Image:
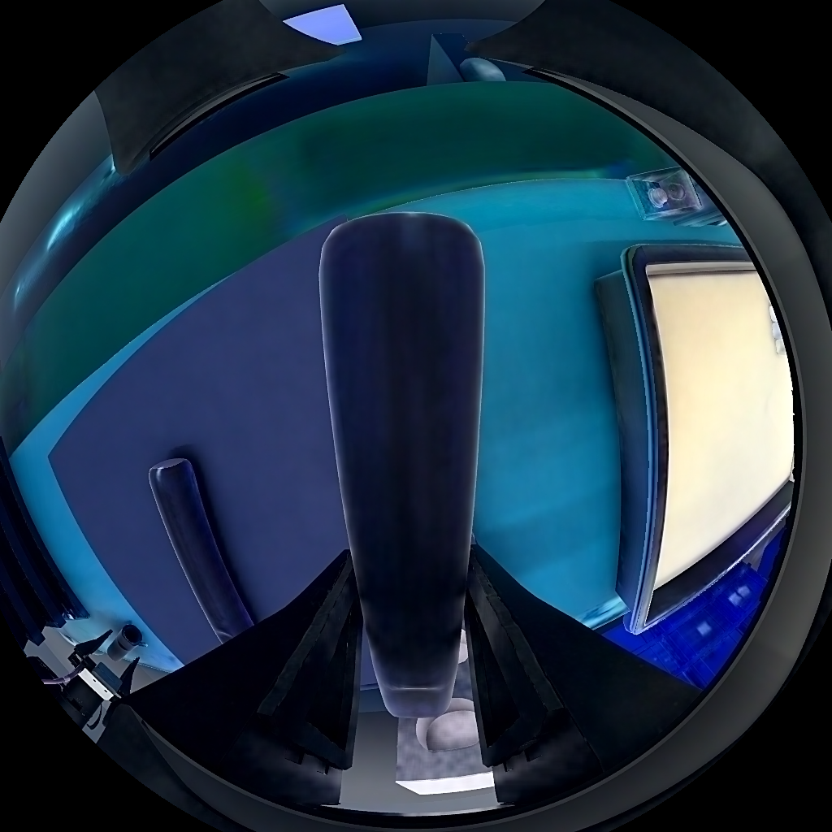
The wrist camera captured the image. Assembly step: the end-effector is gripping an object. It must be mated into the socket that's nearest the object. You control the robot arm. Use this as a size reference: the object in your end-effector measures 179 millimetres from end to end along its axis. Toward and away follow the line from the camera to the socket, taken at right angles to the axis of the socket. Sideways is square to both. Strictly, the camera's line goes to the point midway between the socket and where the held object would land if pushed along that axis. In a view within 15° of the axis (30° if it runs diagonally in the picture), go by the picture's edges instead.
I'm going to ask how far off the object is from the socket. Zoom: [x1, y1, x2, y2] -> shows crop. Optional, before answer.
[180, 410, 540, 770]
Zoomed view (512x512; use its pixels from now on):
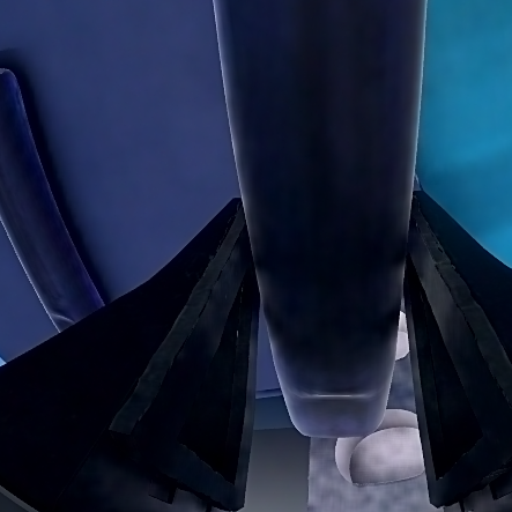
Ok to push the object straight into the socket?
No. Swing the object's back end 10.4° to the left and 12.7° further from the camera, pivoting on its leading end. Shift the object 4.3 mm to the right and 17.7 mm nearer to the camera. Then guide it straight in.
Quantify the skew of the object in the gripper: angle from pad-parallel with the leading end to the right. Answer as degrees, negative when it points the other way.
-0.1
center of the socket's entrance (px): (383, 448)
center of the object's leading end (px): (337, 404)
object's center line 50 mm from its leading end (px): (333, 340)
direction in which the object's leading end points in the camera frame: [0.02, 0.95, 0.31]
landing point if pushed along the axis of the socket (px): (349, 420)
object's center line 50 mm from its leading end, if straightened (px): (286, 326)
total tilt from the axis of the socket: 16.4°
